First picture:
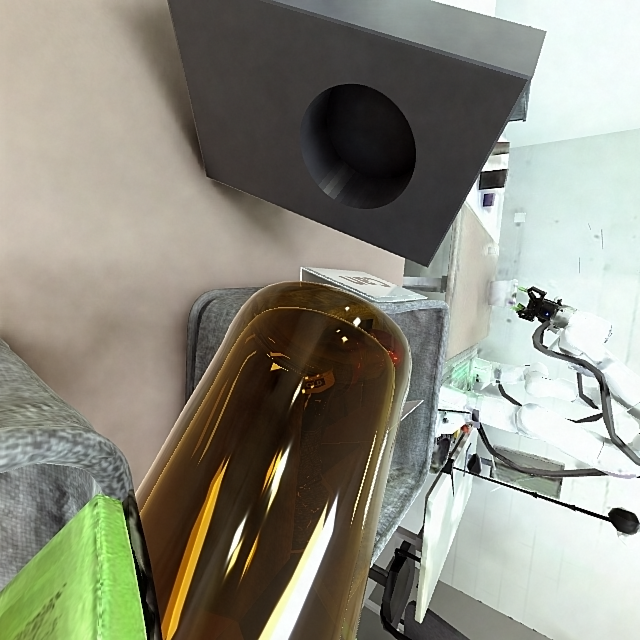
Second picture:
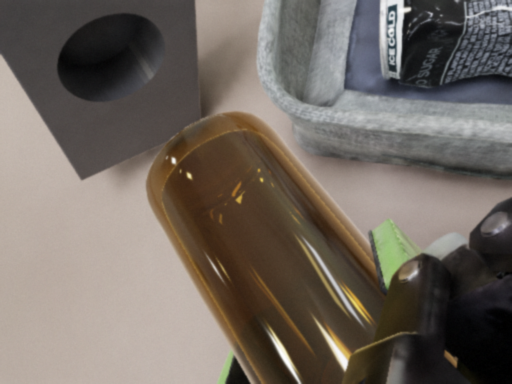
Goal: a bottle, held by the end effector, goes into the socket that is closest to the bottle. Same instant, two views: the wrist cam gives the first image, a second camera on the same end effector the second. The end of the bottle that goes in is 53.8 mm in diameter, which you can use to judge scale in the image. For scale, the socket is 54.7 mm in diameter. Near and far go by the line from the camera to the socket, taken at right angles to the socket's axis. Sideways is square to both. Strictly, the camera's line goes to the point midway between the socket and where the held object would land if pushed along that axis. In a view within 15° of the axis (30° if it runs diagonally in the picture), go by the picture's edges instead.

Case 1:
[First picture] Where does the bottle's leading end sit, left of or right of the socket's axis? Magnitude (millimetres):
28 mm right

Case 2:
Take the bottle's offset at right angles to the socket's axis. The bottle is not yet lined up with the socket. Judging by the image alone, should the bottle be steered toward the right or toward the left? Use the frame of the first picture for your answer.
Toward the left

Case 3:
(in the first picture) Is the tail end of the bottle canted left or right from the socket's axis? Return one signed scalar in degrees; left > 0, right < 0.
-7
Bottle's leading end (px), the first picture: (329, 330)
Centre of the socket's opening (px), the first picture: (354, 154)
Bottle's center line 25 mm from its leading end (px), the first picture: (301, 404)
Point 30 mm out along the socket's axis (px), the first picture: (325, 191)
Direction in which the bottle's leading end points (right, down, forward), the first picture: [0.33, -0.79, 0.52]
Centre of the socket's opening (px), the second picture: (114, 61)
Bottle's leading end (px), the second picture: (205, 159)
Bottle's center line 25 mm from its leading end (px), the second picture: (240, 210)
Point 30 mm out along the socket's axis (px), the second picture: (141, 105)
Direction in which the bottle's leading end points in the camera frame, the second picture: [-0.54, -0.72, 0.43]
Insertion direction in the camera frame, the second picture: [-0.53, -0.79, 0.32]
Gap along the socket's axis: 85 mm
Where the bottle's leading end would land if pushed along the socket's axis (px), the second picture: (111, 12)
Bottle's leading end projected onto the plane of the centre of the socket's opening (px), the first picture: (410, 186)

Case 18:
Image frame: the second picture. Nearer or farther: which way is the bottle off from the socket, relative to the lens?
Nearer

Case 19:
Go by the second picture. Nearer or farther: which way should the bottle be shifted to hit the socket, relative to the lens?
Farther
